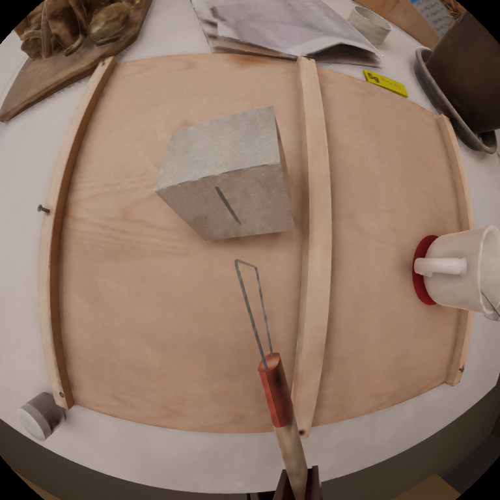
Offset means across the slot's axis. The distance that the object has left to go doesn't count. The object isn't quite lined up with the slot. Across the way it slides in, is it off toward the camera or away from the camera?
toward

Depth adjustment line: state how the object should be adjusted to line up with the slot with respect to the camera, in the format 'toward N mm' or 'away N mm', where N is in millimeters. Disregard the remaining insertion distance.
away 12 mm

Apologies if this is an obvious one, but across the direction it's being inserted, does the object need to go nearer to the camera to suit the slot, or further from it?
further

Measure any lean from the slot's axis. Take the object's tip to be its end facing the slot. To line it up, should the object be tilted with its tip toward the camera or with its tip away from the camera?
Tilt it 11° with its tip away from the camera.

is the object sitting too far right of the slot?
yes

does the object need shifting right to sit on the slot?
no

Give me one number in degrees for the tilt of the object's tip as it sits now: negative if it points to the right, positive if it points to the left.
+14°
